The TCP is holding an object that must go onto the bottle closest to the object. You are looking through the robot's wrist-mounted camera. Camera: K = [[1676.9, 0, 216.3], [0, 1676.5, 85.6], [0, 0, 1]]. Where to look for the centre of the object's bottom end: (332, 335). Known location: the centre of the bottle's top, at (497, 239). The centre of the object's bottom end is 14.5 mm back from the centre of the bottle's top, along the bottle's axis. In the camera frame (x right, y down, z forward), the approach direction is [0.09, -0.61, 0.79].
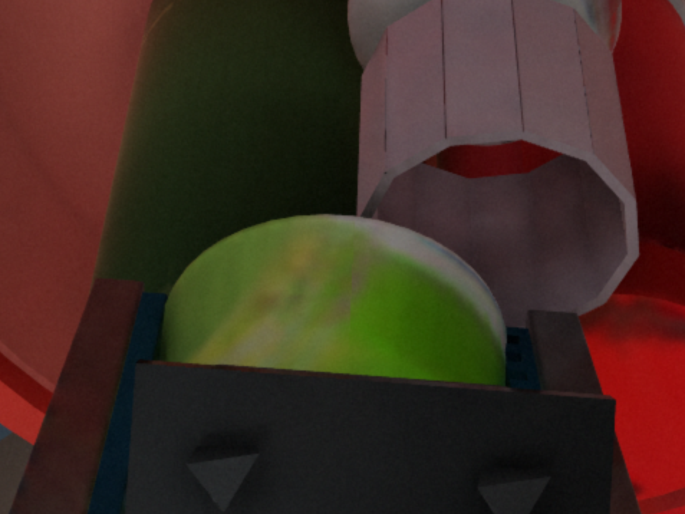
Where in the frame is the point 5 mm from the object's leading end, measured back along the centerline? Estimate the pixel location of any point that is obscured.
(331, 367)
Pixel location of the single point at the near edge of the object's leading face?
(325, 209)
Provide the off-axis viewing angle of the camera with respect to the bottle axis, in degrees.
43°
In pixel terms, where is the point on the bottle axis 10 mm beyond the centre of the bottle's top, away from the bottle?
(501, 296)
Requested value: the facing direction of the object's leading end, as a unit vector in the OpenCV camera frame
[0.09, -0.63, 0.77]
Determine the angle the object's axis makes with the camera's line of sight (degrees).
48°
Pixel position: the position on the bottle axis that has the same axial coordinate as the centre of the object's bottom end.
(503, 324)
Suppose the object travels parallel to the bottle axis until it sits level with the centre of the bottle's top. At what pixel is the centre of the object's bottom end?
(336, 251)
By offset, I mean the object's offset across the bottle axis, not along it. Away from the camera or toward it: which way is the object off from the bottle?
away
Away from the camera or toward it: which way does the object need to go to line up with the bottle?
toward
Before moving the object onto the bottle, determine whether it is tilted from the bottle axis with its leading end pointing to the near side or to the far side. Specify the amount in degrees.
near side, 2°
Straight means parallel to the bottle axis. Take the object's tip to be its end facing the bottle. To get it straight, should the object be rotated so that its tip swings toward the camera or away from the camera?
Away from the camera
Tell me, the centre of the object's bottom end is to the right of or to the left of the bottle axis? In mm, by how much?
left, 19.9 mm
